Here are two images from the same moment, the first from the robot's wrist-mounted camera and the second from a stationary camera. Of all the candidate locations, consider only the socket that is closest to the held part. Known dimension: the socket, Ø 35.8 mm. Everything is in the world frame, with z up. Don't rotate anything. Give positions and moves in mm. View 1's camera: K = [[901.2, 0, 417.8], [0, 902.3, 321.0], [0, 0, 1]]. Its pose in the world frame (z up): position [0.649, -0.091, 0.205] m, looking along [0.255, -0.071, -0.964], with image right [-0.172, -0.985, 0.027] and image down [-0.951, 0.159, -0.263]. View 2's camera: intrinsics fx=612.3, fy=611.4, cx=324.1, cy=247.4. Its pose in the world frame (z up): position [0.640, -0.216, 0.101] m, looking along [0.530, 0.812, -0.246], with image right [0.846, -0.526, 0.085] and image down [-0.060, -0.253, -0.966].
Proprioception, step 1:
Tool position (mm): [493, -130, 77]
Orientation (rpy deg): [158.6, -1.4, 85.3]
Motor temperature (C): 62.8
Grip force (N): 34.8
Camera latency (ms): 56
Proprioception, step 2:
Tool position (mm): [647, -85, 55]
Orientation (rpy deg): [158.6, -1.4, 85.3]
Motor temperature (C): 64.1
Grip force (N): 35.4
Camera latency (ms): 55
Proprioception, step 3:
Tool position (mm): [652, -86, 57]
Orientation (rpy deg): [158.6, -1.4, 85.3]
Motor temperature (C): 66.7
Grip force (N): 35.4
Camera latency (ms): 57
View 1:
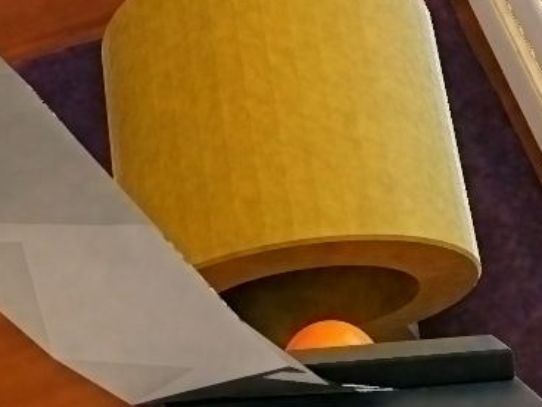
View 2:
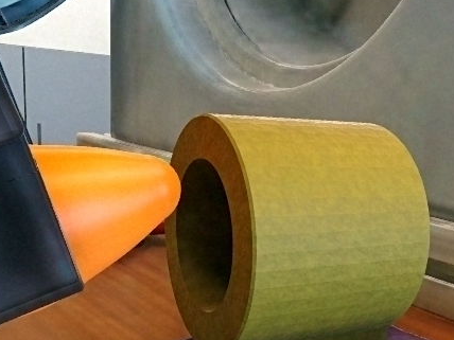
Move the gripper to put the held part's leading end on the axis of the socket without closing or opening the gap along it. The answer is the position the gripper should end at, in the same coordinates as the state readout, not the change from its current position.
[652, -84, 43]

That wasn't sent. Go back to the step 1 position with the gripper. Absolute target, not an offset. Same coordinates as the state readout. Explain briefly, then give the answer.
Now at [652, -86, 57]
Move by [-159, -44, 20]
x: 652 - 159 = 493
y: -86 - 44 = -130
z: 57 + 20 = 77
Answer: [493, -130, 77]

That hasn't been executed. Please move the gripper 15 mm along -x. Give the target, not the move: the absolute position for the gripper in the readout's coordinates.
[637, -86, 57]
